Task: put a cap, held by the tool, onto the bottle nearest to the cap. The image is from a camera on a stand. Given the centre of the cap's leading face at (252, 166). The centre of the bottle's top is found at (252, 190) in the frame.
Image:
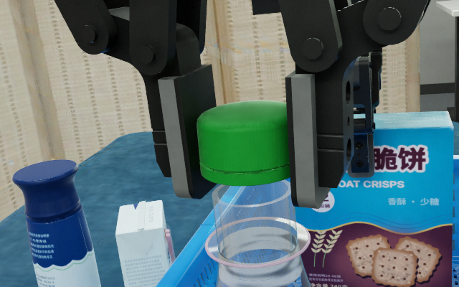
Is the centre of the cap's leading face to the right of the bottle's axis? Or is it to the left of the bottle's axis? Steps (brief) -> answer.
Bottom at (252, 166), bottle at (252, 190)
Gap along the axis ≈ 8.5 mm
Pushed straight on, it lands at (255, 193)
Its miss has a component of 2.6 px to the right
Scale that way ≈ 3.31 px/mm
Offset = 2.6 / 3.31 = 0.8 mm
So: right
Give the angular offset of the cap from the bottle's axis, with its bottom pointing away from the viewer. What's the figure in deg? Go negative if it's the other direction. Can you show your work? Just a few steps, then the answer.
If it were straight, the cap would be seen about 71° from end-on
It's seen about 70° from end-on
Its tail end leans 71 - 70 = 1° toward the viewer, so its bottom points away from the viewer
So: 1
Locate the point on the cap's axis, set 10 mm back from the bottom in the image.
(249, 134)
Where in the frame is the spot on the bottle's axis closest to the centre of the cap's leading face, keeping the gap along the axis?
(249, 164)
